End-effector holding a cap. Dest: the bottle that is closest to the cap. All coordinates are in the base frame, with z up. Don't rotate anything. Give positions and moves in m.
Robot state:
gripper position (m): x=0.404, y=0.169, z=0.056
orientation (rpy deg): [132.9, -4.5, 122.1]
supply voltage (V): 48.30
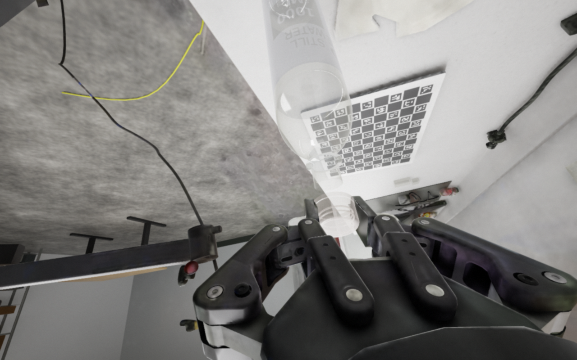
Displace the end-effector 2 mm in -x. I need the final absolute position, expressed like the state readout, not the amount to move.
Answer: x=0.402, y=0.169, z=0.056
